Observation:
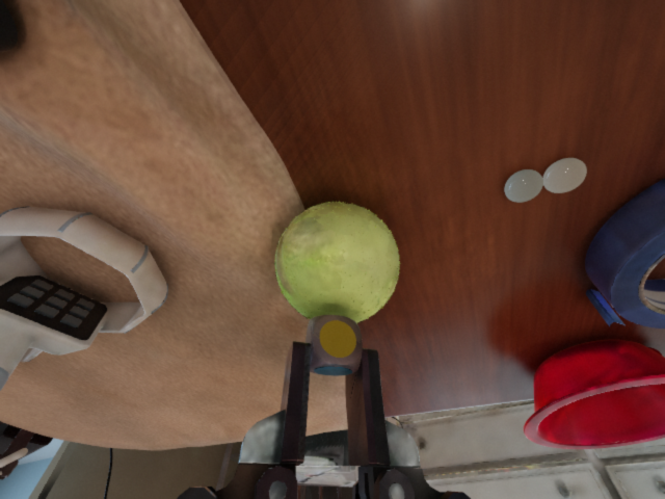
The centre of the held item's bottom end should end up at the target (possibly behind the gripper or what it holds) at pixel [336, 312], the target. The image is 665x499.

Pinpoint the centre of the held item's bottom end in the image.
(331, 322)
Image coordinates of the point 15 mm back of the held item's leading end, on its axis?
(331, 359)
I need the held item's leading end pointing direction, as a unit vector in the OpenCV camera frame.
[0.02, -0.82, 0.57]
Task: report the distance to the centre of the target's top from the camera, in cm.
13.8 cm
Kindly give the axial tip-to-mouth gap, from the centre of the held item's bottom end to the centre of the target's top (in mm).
7.5 mm
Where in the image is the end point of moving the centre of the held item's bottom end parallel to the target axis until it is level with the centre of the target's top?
(332, 308)
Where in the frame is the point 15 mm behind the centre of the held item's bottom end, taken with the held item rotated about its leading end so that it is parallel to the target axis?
(330, 355)
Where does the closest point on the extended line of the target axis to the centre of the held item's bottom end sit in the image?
(335, 326)
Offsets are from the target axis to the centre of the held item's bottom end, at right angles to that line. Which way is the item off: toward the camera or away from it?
Toward the camera, 2.7 mm.
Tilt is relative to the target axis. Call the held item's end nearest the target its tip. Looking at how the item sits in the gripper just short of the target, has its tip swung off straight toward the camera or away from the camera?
Its tip has swung 14.8° toward the camera.
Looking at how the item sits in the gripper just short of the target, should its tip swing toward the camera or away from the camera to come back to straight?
Its tip should swing 14.8° away from the camera.
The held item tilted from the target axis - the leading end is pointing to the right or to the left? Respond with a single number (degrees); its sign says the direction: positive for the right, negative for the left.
-0.3
